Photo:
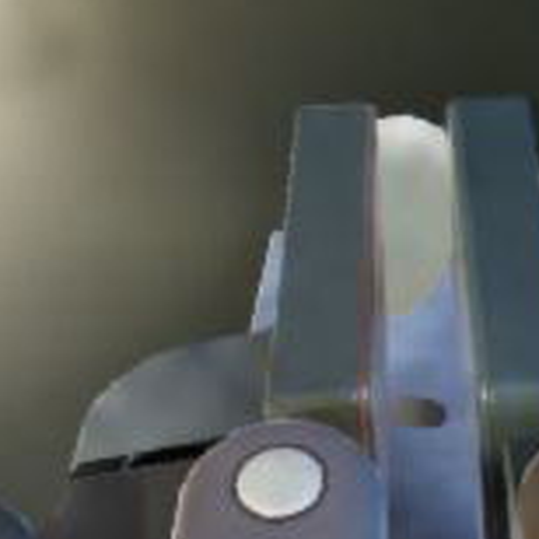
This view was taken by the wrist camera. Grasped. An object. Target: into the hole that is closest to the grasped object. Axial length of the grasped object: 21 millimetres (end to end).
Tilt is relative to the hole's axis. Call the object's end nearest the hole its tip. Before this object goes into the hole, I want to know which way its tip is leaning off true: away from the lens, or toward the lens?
Away from the lens

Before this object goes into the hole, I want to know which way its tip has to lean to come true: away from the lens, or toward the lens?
Toward the lens

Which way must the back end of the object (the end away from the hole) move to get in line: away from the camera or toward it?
Away from the camera

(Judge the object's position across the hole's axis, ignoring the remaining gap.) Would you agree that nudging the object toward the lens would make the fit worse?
No

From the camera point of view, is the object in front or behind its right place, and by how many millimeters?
Behind, 1 mm

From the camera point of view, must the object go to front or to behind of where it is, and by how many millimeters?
To front, 1 mm
